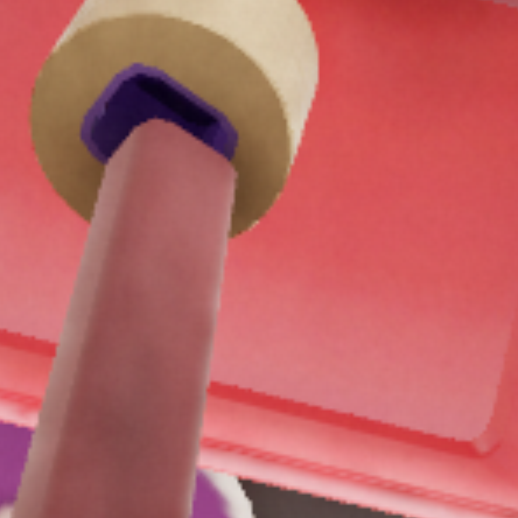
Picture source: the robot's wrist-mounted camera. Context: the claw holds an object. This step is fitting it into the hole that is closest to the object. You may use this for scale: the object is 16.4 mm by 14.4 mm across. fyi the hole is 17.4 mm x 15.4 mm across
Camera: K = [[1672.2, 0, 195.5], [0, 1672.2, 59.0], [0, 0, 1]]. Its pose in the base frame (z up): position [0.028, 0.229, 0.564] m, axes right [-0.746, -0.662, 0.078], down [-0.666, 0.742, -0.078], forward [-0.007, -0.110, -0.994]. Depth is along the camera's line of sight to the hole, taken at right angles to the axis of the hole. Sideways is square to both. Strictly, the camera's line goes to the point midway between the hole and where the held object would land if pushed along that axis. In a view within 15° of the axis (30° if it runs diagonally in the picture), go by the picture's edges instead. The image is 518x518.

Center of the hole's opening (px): [158, 136]
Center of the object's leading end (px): [169, 175]
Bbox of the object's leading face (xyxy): [105, 118, 235, 230]
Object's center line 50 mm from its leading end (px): [123, 402]
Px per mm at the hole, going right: 7.1
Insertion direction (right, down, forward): [0.20, -0.42, 0.89]
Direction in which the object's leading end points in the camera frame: [0.09, -0.45, 0.89]
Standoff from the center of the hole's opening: 2.8 mm
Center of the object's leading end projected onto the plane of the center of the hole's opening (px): [174, 166]
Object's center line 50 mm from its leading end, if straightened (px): [75, 387]
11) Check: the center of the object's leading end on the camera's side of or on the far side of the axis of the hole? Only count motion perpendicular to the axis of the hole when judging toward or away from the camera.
Far side
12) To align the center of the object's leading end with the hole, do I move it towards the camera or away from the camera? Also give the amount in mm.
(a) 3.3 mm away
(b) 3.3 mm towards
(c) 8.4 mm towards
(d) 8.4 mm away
b
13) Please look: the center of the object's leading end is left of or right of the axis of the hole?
Right
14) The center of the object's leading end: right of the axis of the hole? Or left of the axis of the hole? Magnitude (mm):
Right, 3.8 mm
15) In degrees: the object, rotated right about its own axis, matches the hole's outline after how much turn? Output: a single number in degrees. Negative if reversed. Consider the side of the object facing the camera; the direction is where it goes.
-2
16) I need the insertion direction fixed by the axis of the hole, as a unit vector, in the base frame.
[0.12, -0.54, -0.83]
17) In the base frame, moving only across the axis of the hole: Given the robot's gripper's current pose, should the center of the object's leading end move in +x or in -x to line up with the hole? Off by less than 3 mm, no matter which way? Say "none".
+x
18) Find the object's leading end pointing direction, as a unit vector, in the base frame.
[0.23, -0.49, -0.84]
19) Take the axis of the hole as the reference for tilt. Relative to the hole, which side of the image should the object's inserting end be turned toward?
Right
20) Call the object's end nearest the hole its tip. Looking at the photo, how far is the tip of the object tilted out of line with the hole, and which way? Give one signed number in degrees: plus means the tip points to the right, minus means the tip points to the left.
-7°
